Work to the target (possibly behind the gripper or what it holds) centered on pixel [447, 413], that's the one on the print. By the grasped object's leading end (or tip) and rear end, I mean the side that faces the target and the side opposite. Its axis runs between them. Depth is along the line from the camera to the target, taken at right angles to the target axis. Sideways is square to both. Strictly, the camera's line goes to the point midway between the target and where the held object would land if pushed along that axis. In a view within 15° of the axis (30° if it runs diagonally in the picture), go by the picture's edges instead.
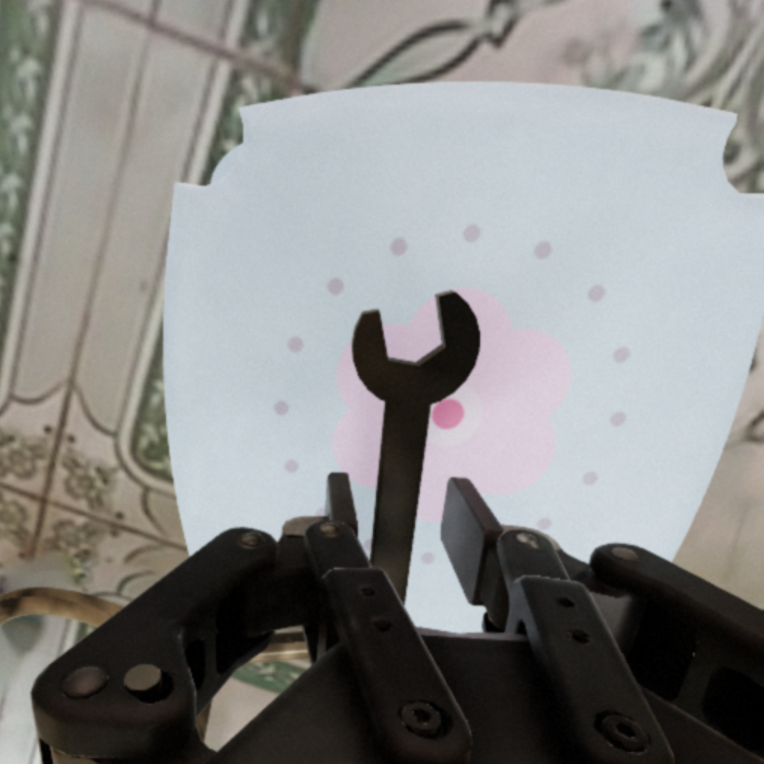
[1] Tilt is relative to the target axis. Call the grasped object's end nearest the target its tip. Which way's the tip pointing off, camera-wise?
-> Toward the camera.
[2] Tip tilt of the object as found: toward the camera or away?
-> As found, the tip is tilted 2° toward the camera.
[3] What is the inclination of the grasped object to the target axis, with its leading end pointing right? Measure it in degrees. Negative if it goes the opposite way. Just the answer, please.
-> 1
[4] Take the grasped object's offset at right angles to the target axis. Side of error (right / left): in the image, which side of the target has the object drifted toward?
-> Left
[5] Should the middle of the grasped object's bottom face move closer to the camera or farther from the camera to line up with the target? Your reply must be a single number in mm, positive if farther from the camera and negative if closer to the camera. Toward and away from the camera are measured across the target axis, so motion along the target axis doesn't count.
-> -9.4
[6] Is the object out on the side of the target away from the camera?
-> Yes
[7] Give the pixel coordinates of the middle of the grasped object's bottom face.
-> (395, 516)
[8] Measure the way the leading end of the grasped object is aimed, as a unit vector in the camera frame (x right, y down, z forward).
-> [0.06, -0.40, 0.92]
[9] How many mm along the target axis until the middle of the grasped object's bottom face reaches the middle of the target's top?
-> 36.5 mm
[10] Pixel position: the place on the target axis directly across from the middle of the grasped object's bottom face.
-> (476, 448)
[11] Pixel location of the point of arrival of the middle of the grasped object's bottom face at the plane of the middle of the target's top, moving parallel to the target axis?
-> (381, 472)
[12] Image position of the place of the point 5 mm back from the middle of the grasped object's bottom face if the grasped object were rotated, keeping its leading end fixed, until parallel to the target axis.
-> (398, 524)
